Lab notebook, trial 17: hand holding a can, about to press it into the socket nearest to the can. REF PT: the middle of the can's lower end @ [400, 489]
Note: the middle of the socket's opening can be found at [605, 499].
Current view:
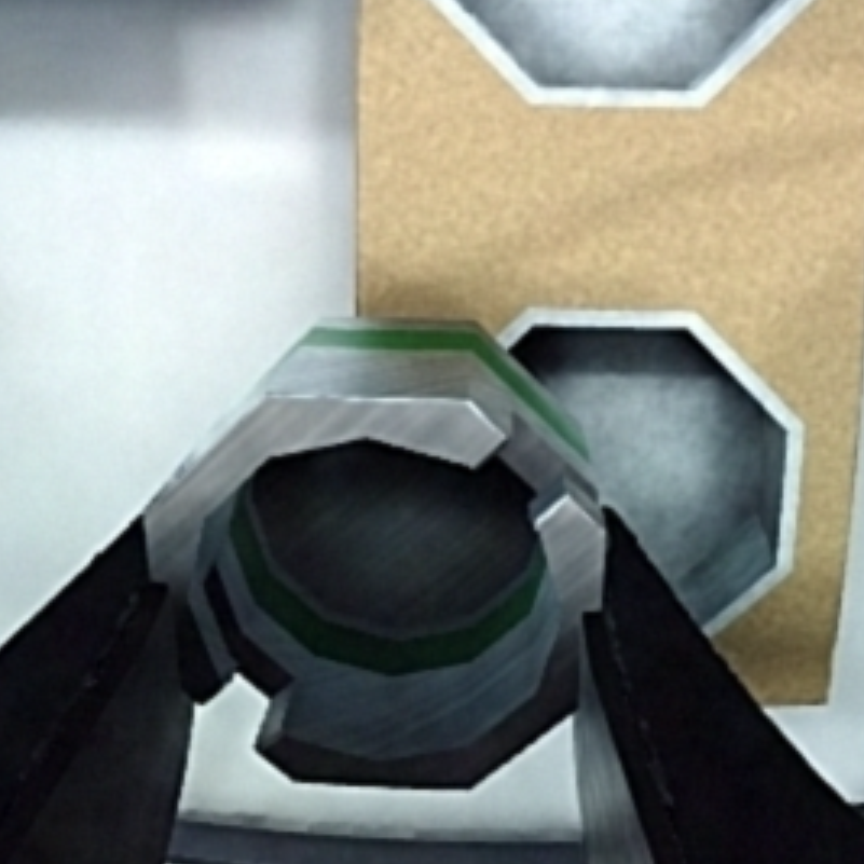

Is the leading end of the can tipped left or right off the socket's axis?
left
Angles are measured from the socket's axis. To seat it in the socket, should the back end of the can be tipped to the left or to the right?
left
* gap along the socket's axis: 7.0 mm
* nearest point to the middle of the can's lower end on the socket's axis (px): [605, 521]
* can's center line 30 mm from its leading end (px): [371, 612]
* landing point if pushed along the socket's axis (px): [410, 469]
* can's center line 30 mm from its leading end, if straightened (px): [340, 605]
